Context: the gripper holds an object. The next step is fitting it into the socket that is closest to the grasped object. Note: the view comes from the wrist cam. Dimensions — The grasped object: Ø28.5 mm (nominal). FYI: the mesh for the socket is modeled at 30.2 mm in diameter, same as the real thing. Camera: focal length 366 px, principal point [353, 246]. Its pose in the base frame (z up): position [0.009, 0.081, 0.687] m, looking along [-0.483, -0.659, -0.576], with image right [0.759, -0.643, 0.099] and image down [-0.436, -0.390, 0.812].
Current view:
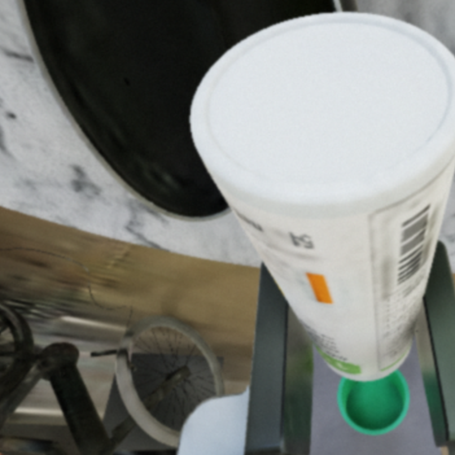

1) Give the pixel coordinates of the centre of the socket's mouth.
[373, 394]
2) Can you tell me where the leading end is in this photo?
[364, 330]
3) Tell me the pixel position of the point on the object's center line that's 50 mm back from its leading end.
[351, 246]
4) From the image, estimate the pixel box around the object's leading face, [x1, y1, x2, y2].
[316, 286, 412, 381]
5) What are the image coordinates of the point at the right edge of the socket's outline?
[405, 394]
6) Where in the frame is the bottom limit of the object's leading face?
[365, 381]
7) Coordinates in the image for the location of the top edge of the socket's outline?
[372, 362]
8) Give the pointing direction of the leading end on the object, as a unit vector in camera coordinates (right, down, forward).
[0.07, 0.49, 0.87]
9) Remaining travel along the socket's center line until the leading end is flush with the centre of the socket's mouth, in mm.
Hard to tell when looking along the axis: probably 72 to 92 mm. A side view would settle it.
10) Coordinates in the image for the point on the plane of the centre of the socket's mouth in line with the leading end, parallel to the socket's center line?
[372, 395]
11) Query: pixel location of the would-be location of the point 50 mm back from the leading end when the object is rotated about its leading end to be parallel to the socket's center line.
[350, 225]
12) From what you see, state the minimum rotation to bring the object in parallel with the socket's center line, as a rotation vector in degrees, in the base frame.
[-4, 3, 0]
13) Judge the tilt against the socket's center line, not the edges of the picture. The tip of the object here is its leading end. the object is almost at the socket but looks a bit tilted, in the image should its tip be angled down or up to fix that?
its tip should be angled down.
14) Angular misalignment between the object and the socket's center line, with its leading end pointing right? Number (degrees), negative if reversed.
0
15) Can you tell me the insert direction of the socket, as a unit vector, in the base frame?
[-0.59, -0.81, 0.00]
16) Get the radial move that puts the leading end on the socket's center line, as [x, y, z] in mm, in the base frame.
[0.3, -0.2, -0.4]
